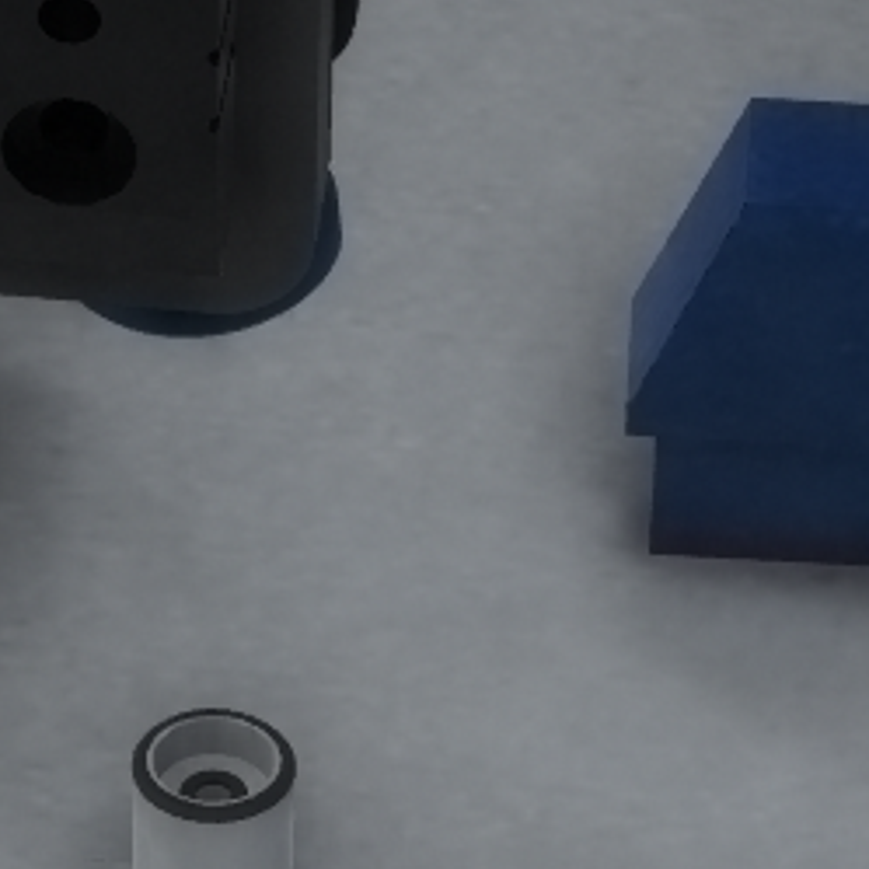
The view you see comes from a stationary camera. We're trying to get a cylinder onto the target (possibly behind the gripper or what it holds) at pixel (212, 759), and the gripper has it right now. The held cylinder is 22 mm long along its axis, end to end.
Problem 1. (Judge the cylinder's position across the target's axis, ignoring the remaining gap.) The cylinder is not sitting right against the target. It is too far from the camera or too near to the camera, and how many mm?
Too far from the camera, by 8 mm.
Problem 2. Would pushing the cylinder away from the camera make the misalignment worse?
Yes
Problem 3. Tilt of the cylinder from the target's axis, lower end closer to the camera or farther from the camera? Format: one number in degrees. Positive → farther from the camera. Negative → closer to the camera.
-0.7
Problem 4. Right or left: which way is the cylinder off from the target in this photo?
It's off to the left.
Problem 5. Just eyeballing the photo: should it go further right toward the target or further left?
It should go further right.
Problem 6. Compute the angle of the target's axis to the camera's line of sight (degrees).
48.6 degrees
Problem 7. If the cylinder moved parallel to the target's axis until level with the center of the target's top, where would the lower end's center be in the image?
(191, 649)
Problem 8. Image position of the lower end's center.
(200, 254)
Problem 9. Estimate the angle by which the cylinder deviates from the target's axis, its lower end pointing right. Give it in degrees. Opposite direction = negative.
7.7
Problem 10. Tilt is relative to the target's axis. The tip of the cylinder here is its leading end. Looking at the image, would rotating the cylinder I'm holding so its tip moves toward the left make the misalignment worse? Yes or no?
No
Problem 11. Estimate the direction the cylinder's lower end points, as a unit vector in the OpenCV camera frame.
[0.12, 0.77, 0.62]
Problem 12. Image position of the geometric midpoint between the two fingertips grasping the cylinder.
(121, 20)
